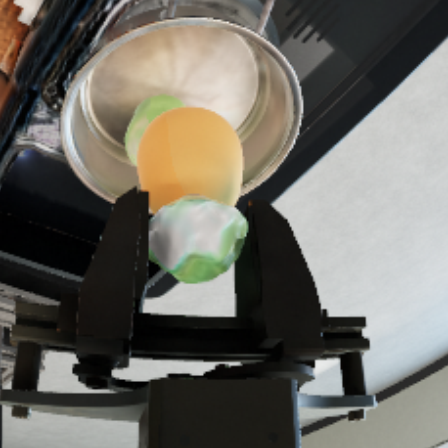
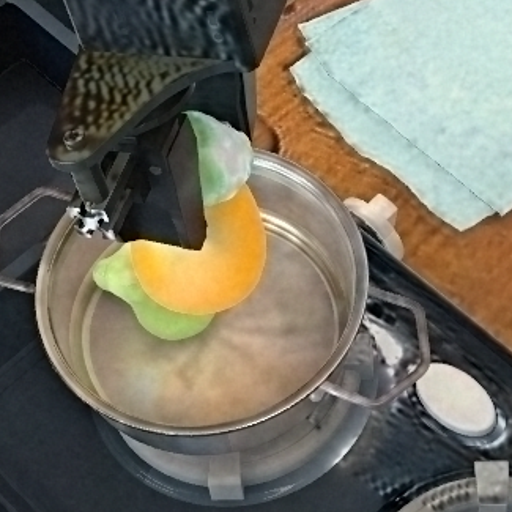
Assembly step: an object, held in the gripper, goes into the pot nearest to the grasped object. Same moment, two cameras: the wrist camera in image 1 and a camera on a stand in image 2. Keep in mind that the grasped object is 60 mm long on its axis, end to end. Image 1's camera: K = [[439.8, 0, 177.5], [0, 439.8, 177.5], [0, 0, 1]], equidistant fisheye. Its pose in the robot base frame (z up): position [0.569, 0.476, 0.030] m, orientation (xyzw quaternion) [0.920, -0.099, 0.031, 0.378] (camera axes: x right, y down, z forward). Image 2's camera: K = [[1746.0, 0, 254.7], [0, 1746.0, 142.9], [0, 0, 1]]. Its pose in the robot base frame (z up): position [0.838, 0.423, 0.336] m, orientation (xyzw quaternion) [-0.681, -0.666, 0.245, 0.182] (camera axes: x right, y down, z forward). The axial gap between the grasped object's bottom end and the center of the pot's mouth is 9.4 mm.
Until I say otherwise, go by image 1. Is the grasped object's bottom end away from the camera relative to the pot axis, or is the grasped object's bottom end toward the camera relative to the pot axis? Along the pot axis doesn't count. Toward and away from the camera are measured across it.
toward

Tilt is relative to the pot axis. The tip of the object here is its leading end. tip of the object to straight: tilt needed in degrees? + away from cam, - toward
-5°

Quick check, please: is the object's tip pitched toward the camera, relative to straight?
No

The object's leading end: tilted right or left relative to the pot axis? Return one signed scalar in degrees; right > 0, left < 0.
6

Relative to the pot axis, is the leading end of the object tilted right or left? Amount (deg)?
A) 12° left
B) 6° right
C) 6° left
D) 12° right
B
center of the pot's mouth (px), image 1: (185, 132)
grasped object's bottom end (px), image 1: (189, 145)
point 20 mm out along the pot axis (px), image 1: (193, 165)
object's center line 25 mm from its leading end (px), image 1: (191, 188)
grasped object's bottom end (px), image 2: (199, 265)
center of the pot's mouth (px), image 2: (200, 281)
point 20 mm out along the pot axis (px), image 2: (191, 246)
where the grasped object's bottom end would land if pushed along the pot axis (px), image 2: (203, 282)
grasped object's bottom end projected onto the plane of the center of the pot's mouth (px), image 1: (185, 130)

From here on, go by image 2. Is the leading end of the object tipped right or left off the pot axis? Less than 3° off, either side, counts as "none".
left

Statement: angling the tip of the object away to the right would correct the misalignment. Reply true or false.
true

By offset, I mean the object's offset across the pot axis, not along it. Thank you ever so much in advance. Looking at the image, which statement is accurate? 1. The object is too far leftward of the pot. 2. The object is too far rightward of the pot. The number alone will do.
2

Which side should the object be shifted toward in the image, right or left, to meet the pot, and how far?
Left, 1 mm
